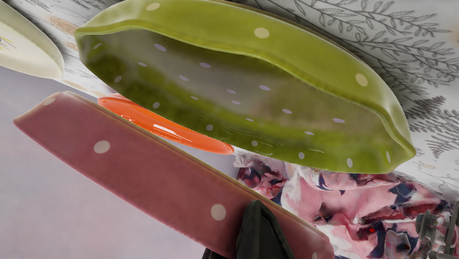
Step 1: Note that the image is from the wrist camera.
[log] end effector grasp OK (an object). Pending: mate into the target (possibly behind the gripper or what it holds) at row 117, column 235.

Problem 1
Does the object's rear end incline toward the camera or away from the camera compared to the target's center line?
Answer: away
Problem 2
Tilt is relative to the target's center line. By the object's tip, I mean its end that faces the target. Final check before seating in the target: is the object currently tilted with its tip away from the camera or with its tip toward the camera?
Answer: It is tilted with its tip 3° toward the camera.
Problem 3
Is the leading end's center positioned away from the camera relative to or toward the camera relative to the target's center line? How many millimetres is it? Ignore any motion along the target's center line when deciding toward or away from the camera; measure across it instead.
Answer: Can't tell exactly from this view: probably between 2.0 mm toward and 9.0 mm away. A closer look or another angle would help.
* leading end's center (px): [199, 165]
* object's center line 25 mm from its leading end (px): [178, 202]
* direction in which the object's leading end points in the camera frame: [0.48, -0.87, 0.11]
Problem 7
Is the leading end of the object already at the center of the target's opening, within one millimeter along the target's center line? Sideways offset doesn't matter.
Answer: no
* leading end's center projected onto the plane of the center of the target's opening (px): [217, 113]
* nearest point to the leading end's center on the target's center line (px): [216, 171]
